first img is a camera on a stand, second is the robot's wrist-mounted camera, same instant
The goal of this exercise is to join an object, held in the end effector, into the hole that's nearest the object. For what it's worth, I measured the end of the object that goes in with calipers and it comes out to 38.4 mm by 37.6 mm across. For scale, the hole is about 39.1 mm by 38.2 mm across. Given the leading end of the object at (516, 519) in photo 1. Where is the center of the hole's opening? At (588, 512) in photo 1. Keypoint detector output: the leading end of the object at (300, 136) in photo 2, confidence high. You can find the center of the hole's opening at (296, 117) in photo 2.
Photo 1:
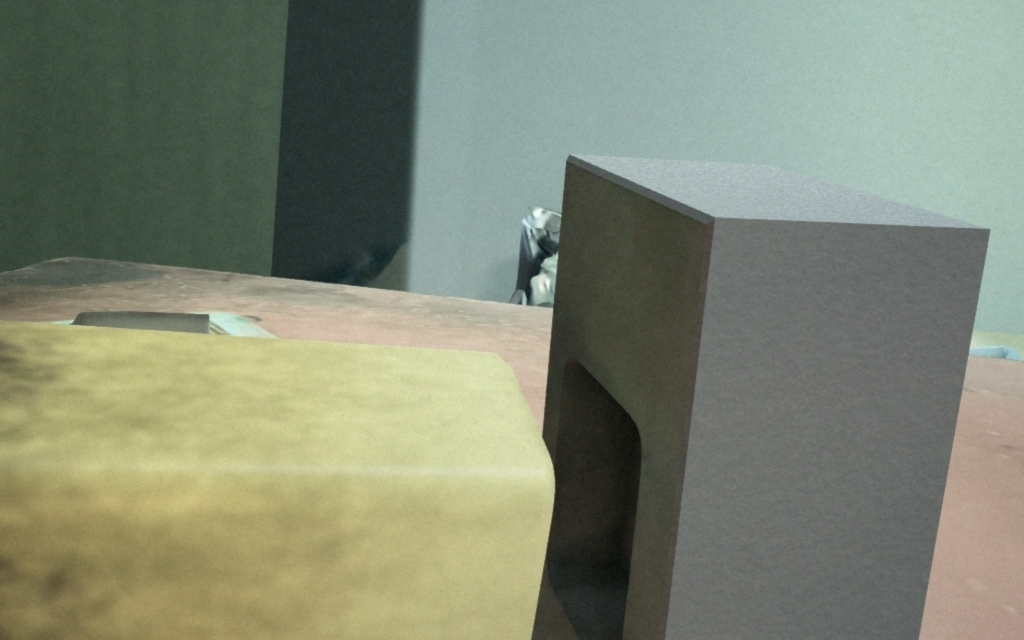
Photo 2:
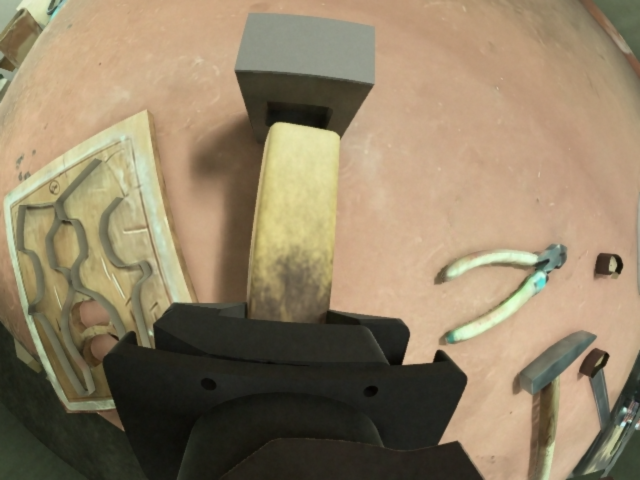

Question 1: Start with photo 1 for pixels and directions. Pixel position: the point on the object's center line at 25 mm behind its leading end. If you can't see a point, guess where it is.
(337, 518)

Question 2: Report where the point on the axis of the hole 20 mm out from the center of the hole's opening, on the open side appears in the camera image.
(453, 515)

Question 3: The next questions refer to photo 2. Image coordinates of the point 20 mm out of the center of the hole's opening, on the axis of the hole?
(292, 150)

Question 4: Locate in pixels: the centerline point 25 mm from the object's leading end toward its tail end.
(295, 179)

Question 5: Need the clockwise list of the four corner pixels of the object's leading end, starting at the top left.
(273, 119), (341, 131), (321, 150), (266, 142)

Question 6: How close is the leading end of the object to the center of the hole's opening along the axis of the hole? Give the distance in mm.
11.6 mm

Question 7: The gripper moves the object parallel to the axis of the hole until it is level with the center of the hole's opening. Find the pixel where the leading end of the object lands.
(302, 118)

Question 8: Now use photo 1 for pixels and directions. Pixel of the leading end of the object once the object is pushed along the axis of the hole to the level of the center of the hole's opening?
(595, 518)

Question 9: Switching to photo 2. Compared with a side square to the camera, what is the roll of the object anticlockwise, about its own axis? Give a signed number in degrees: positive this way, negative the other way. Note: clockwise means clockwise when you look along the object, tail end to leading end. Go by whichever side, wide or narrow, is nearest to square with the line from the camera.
-10

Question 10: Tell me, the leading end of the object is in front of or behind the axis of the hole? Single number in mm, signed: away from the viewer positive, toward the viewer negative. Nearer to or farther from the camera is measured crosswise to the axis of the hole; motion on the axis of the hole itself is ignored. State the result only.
-0.6

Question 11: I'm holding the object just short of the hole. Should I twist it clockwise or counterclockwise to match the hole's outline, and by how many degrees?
Counterclockwise, 9 degrees.

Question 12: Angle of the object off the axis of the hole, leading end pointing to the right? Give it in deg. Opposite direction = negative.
1

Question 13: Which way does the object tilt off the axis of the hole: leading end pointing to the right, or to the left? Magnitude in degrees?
1° right

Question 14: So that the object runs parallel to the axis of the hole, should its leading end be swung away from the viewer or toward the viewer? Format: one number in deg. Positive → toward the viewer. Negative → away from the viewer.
1
